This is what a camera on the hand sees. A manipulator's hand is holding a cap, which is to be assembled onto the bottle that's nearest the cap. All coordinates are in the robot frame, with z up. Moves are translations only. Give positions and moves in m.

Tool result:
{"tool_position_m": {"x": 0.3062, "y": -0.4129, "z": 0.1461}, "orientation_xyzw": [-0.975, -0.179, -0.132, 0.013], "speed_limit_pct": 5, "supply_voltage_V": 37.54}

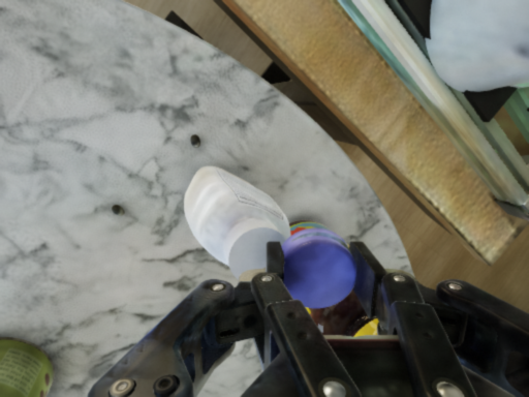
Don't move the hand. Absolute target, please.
{"x": 0.3062, "y": -0.4129, "z": 0.1461}
